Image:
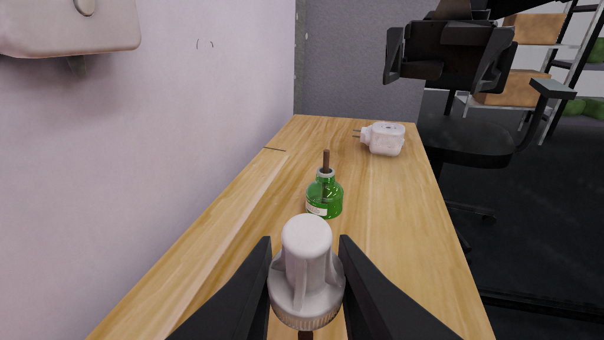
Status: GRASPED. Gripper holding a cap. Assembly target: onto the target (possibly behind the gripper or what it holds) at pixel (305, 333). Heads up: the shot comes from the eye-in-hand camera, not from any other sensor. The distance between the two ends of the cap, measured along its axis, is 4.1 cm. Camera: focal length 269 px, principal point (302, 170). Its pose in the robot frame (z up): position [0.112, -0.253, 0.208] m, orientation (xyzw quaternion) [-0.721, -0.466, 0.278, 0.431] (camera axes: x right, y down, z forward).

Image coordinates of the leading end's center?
(305, 289)

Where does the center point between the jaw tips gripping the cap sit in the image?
(305, 246)

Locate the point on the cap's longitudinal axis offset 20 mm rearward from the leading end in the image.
(306, 266)

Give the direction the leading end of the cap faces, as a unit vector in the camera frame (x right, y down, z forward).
[0.00, 0.72, 0.69]

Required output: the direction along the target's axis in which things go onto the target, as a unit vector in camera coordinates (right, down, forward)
[0.00, 0.88, 0.47]

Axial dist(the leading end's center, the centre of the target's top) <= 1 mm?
no

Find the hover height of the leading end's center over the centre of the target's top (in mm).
32.4

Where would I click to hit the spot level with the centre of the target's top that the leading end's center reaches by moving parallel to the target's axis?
(305, 337)

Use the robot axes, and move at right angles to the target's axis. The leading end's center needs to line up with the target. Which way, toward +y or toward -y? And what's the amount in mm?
0.8 mm +y

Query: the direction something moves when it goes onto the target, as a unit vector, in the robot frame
[0.00, 0.00, -1.00]

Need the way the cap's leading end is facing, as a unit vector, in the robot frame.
[-0.25, 0.11, -0.96]

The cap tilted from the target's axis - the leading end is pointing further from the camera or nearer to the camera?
further

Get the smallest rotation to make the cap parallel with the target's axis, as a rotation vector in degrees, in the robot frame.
[-7, -14, 0]
